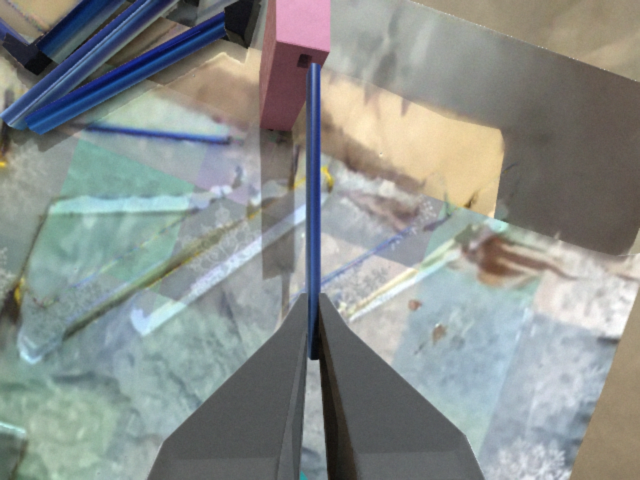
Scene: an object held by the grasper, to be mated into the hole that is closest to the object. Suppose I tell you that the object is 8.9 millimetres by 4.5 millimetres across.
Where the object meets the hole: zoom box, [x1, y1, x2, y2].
[250, 10, 380, 140]
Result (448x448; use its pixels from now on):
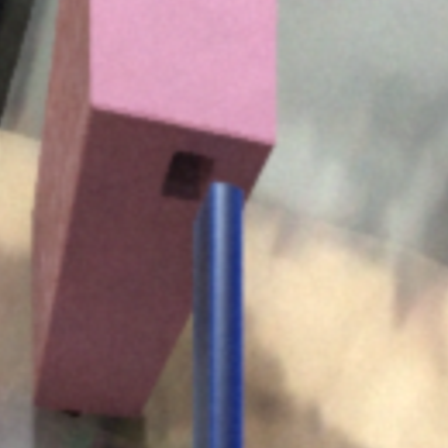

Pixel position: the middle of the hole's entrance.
(187, 177)

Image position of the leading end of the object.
(217, 205)

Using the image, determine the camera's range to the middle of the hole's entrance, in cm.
15.4 cm

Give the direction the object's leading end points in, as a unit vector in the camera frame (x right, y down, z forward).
[0.00, -1.00, 0.08]

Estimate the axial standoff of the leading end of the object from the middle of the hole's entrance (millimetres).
6.8

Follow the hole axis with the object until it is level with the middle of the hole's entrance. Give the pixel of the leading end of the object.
(218, 154)

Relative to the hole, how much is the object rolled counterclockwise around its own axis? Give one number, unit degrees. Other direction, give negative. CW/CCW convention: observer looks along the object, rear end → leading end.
-3

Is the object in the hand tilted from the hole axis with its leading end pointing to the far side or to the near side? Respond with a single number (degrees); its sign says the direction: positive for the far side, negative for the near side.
6

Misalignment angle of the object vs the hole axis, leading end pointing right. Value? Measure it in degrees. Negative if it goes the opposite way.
0

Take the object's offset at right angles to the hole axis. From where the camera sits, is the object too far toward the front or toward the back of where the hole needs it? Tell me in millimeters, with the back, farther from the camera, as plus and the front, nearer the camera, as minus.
-5.0 mm

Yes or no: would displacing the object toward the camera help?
No
